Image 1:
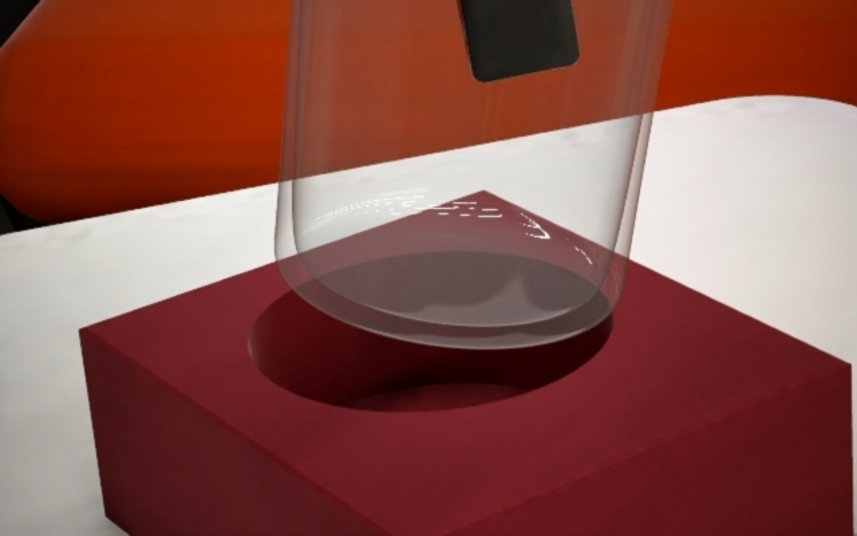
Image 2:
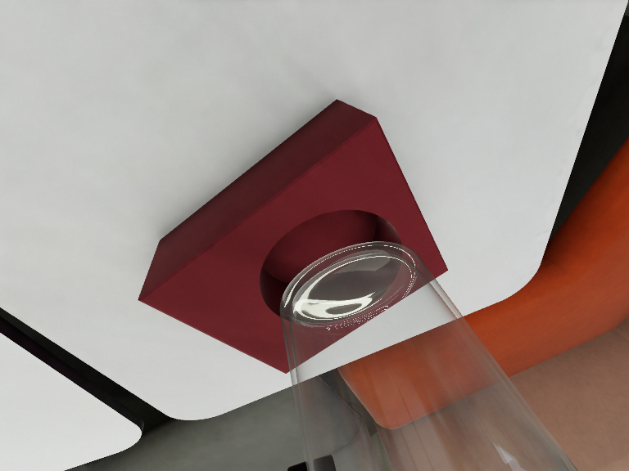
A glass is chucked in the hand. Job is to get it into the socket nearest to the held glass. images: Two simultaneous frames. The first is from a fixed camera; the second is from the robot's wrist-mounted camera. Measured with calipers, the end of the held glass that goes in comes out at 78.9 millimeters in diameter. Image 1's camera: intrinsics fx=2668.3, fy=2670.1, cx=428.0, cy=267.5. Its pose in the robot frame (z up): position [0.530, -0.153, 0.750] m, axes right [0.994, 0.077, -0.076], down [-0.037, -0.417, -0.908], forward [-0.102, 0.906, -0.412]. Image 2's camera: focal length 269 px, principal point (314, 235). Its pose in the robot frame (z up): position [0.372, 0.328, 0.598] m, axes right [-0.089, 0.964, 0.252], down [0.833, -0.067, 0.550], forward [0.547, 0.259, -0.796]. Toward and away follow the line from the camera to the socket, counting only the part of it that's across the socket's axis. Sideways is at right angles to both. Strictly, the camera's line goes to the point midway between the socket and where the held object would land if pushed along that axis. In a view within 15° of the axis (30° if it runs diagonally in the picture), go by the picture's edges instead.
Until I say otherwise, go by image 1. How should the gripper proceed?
Swing the glass's back end 10 deg left, pivoting on its leading end. Move the glass 4.5 mm left and 6.3 mm to the near side. Then push it straight in.
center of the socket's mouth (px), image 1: (430, 326)
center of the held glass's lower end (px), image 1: (447, 281)
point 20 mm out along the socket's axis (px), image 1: (423, 244)
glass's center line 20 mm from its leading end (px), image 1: (457, 197)
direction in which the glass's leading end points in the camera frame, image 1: [-0.11, 0.91, 0.40]
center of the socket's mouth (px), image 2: (334, 275)
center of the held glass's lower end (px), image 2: (350, 288)
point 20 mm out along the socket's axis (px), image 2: (347, 302)
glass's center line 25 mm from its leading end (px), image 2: (368, 332)
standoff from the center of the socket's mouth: 7.9 mm
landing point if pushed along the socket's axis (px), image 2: (345, 279)
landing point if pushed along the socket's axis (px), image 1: (449, 312)
